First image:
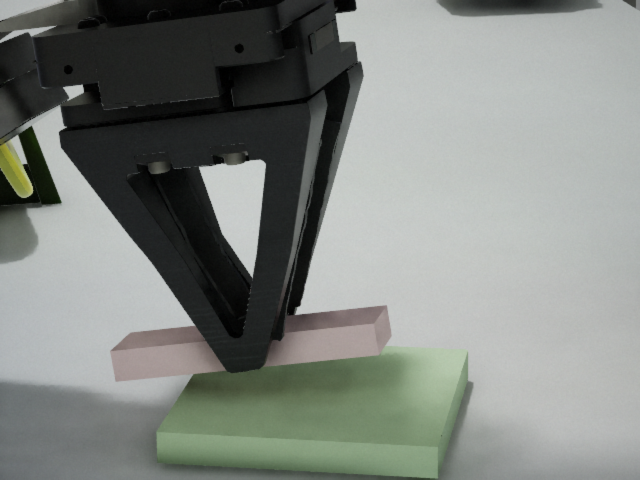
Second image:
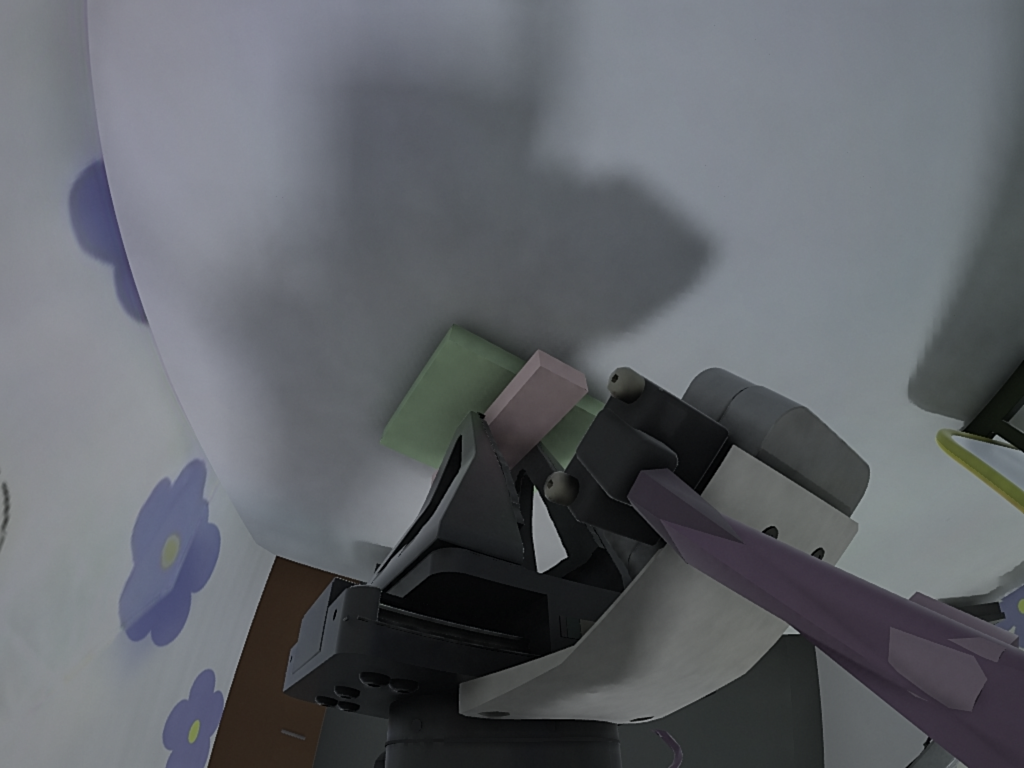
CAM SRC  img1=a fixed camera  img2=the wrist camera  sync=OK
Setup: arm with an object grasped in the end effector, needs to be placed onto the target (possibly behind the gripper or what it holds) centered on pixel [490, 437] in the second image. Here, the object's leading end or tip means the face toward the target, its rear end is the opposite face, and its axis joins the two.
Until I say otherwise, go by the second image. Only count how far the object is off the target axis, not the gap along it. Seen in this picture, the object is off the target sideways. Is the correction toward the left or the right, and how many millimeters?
Toward the left, 3.4 mm

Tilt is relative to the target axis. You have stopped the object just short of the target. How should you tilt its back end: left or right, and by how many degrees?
Left, 7°

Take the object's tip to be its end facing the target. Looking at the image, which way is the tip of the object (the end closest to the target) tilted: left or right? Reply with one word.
left

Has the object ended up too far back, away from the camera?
No

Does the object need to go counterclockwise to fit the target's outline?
Yes

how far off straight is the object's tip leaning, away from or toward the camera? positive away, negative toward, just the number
+7°

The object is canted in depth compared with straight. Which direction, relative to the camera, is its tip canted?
Away from the camera

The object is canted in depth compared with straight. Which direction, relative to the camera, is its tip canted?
Away from the camera
